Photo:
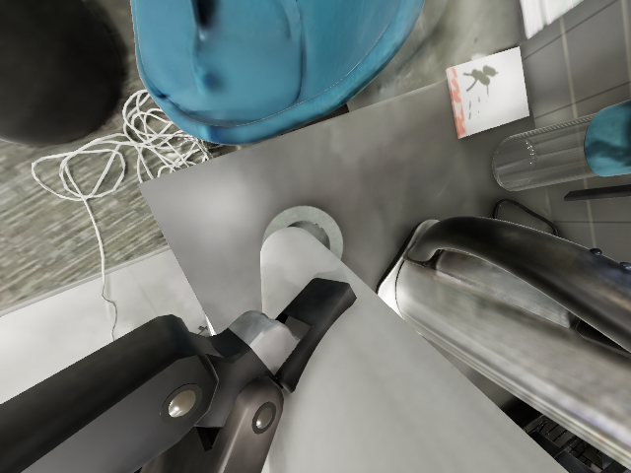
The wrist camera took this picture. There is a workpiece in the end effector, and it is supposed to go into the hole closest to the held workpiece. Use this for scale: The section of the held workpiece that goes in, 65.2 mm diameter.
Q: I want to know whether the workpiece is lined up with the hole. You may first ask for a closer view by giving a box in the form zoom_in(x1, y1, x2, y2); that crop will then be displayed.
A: zoom_in(150, 163, 460, 473)
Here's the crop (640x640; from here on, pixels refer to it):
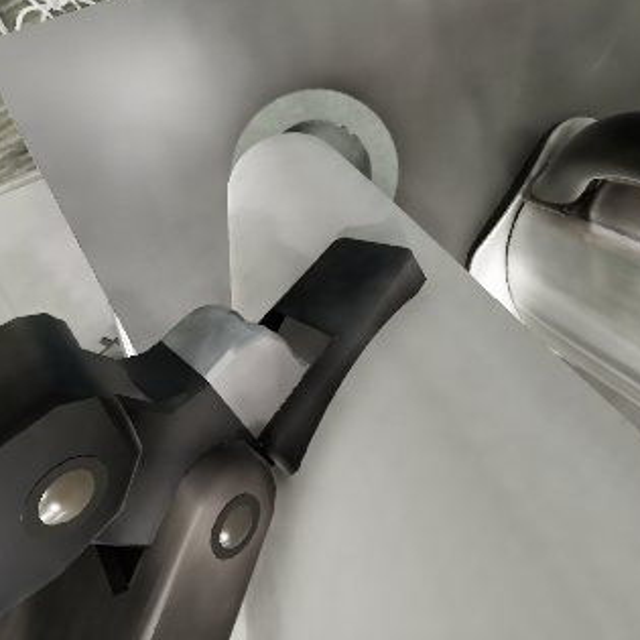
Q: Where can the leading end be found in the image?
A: (291, 191)
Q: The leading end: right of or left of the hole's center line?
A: Left
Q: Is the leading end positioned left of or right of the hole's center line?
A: Left
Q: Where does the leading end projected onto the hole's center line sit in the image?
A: (325, 180)
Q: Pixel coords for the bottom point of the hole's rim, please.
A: (318, 227)
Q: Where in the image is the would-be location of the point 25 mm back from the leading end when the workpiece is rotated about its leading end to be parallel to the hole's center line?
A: (295, 201)
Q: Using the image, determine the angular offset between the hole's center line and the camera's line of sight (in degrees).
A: 12 degrees
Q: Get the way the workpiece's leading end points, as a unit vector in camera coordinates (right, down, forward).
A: [-0.28, -0.25, 0.93]
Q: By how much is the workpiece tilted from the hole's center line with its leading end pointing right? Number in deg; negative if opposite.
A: -4
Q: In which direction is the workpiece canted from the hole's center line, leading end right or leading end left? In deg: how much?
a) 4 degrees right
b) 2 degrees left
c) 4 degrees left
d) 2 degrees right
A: c
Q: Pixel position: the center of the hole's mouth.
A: (318, 174)
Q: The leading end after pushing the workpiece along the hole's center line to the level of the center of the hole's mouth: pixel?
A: (287, 183)
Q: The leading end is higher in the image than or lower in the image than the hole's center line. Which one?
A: Lower
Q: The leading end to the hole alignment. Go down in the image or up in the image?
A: Up
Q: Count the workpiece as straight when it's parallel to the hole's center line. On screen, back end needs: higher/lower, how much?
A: Higher, 9°
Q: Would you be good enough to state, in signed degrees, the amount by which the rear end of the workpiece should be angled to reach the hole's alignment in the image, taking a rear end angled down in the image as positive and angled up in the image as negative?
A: -9°
